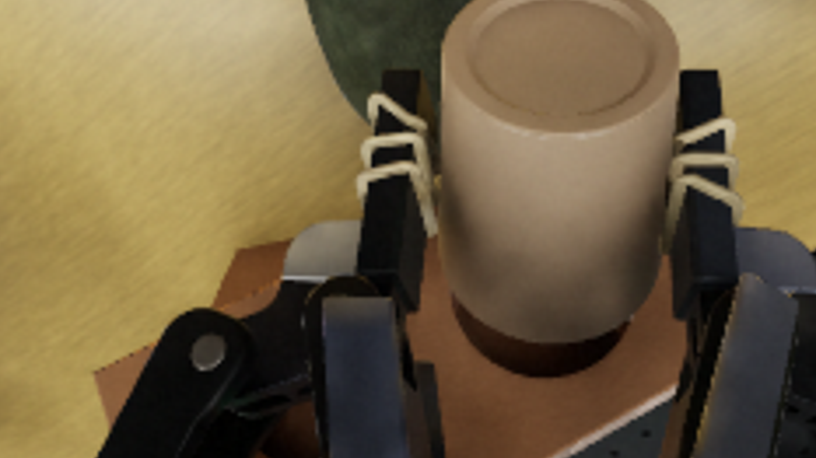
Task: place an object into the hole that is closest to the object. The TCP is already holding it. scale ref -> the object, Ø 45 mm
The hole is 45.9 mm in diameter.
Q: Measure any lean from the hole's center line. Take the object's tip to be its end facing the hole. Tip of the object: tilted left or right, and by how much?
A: Right by 2.5°

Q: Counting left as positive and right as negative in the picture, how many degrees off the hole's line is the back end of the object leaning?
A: 2.5°

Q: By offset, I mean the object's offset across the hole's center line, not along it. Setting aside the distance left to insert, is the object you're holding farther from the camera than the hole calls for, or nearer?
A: Nearer

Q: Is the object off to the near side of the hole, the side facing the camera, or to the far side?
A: near

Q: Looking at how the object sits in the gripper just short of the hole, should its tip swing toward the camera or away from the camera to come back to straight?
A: Its tip should swing 14.2° away from the camera.

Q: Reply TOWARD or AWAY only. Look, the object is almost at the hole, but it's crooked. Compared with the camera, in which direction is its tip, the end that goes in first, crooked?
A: TOWARD

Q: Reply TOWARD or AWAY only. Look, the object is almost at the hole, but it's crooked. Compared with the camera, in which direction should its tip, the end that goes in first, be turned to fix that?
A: AWAY
